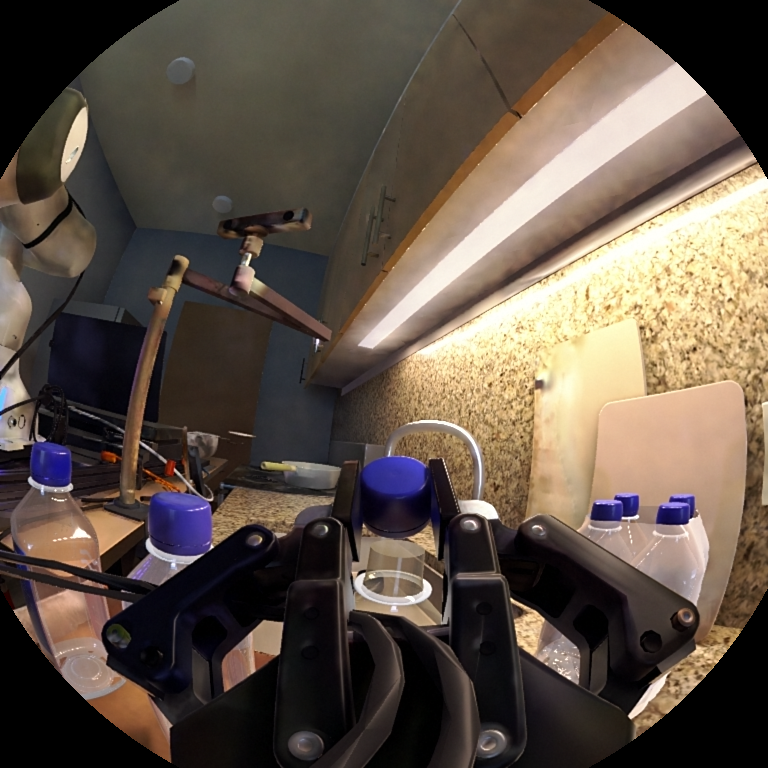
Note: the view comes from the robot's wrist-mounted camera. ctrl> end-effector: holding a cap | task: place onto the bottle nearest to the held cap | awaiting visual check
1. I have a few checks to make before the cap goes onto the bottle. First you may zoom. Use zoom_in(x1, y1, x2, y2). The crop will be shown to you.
zoom_in(290, 420, 450, 580)
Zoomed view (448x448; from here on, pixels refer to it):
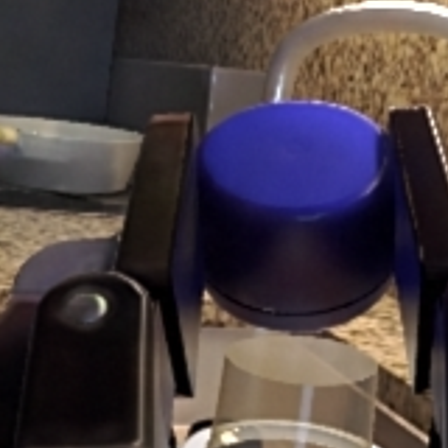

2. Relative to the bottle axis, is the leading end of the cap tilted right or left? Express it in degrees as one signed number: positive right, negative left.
5

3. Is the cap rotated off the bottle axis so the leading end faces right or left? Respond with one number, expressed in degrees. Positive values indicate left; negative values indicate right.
-5

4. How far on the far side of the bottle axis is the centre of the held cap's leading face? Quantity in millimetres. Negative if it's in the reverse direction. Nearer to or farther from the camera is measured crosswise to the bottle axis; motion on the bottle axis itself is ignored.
1.7

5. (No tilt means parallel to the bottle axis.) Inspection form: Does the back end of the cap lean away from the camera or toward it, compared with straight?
The back end leans 32° toward the camera.
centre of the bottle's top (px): (301, 357)
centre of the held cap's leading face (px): (297, 264)
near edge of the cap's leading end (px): (294, 336)
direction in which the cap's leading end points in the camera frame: [0.04, 0.95, 0.32]
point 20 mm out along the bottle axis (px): (315, 231)
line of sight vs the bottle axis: 71 degrees
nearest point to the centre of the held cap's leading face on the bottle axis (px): (312, 268)
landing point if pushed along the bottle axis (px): (287, 352)
